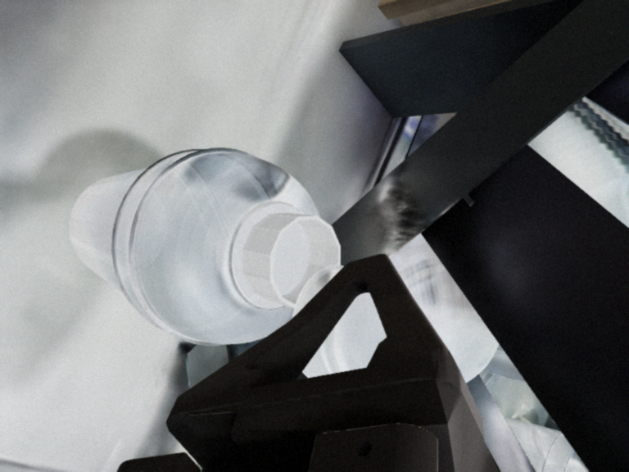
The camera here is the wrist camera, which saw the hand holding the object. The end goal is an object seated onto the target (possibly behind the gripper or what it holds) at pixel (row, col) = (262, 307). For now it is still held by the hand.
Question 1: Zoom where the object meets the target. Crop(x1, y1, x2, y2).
crop(70, 70, 450, 450)
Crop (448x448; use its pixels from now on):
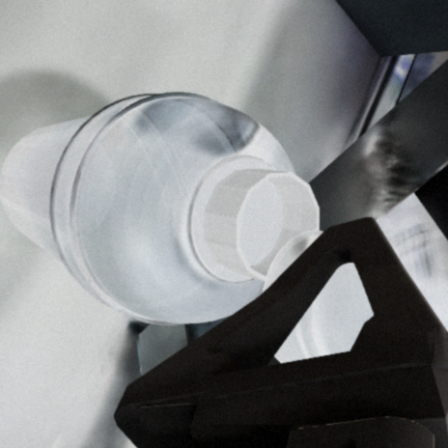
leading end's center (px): (311, 299)
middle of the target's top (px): (280, 227)
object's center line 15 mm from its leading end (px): (350, 307)
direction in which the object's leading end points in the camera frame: [-0.71, -0.03, 0.70]
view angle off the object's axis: 48.7°
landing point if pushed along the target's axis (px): (274, 287)

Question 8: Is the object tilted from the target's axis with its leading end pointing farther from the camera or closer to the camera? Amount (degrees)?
3.0° closer

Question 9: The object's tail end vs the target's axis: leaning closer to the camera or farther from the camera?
farther

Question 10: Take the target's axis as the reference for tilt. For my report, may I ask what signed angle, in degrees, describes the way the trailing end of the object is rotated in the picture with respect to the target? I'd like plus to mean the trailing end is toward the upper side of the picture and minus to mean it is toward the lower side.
+4.6°

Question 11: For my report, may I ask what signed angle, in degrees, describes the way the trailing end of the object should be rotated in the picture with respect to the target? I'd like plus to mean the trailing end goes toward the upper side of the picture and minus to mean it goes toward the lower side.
-4.6°
